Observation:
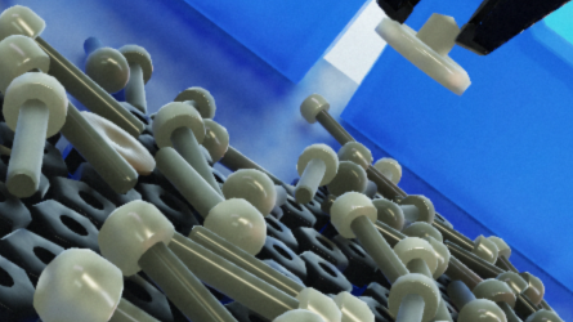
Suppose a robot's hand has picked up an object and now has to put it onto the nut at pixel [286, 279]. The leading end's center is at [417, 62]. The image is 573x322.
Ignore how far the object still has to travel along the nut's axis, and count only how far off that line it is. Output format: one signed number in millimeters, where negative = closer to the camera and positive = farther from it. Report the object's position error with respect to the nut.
4.5

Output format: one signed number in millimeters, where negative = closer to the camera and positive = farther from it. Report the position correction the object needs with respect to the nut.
-4.5

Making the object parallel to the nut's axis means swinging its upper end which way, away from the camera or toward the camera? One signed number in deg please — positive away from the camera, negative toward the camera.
1
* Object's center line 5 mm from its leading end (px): [448, 23]
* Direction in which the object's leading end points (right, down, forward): [-0.57, 0.75, 0.34]
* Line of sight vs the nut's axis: 75 deg
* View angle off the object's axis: 86 deg
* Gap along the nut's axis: 26.3 mm
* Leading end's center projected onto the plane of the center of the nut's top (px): [270, 253]
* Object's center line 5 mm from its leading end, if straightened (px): [447, 23]
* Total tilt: 1 deg
